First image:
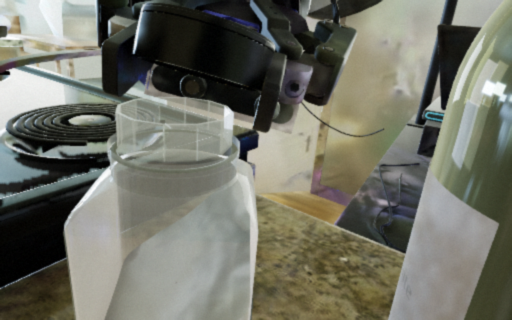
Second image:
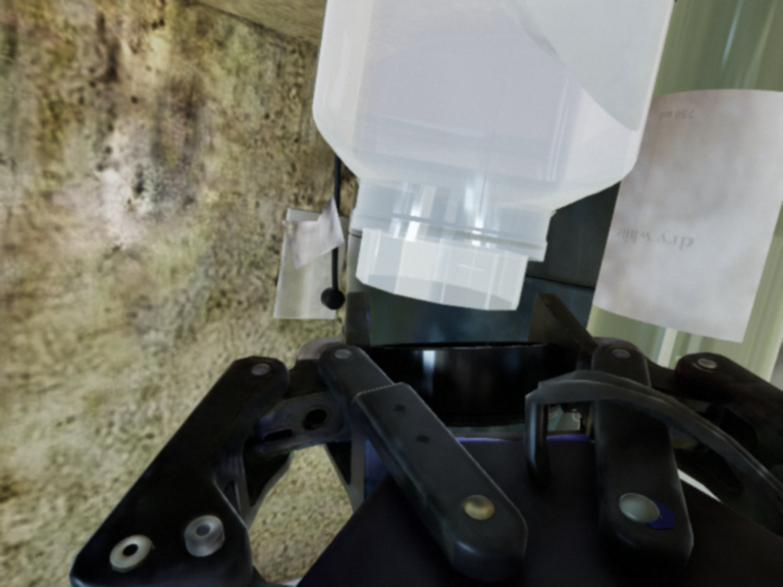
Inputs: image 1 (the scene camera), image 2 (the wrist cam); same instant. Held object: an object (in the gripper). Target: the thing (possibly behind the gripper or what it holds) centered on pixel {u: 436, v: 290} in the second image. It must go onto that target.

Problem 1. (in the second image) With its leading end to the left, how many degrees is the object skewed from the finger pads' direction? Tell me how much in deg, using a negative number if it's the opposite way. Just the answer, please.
0
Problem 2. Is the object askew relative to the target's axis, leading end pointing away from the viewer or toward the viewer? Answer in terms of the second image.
away
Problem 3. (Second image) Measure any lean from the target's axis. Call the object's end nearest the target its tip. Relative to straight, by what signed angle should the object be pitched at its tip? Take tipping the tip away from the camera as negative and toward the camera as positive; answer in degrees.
+11°
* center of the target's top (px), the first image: [176, 109]
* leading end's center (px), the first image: [199, 75]
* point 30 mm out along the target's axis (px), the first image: [175, 34]
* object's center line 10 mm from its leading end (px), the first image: [205, 51]
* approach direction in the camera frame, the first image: [-0.08, 0.93, 0.36]
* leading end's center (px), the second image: [459, 344]
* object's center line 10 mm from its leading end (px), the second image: [460, 378]
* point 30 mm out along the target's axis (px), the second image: [419, 385]
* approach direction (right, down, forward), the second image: [0.17, -0.97, -0.15]
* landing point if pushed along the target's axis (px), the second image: [469, 296]
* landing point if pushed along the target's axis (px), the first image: [199, 109]
